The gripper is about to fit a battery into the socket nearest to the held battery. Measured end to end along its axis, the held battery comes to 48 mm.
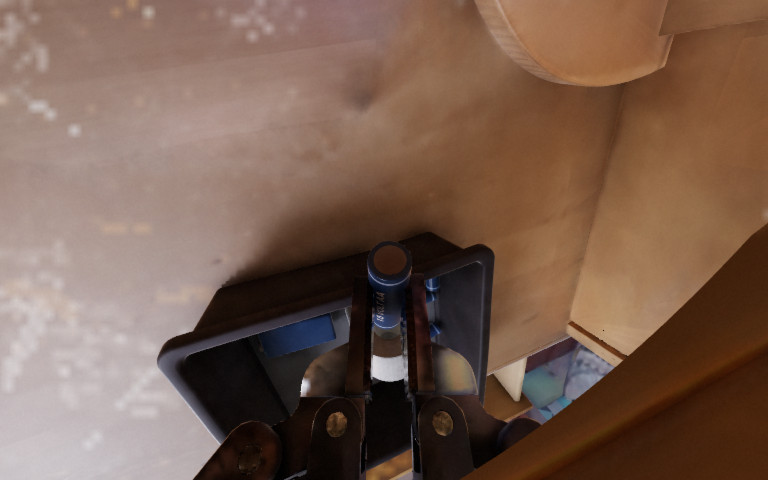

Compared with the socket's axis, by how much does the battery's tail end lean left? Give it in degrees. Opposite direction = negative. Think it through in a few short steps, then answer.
Leading end at (386, 314)
30 mm back along its center line: (387, 284)
If it were straight, that would be at (382, 271)
The difference has a component of 3.8 px right
At about 2.68 px/mm, that's 3.8 / 2.68 = 1.4 mm
Its tail end leans asin(1.4 / 30) = 3° that way, so its leading end points left
So: -3
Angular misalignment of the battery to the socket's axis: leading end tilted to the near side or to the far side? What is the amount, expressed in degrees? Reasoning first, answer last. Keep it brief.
If it were straight, the battery would be seen about 32° from end-on
It's seen about 21° from end-on
Its tail end leans 32 - 21 = 11° to the near side, so its leading end points to the far side
So: far side, 11°
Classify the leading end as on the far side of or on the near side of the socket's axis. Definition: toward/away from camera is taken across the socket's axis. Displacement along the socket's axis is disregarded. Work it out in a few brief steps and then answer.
Leading end at (386, 314), socket at (388, 323)
Gap along the axis ≈ 13.4 mm
Pushed straight in, it lands at (387, 329)
Its miss has a component of 5.4 px to the near side
Scale that way ≈ 1.86 px/mm
Offset = 5.4 / 1.86 = 2.9 mm
So: near side
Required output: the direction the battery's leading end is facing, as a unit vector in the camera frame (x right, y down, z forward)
[-0.01, 0.59, 0.81]
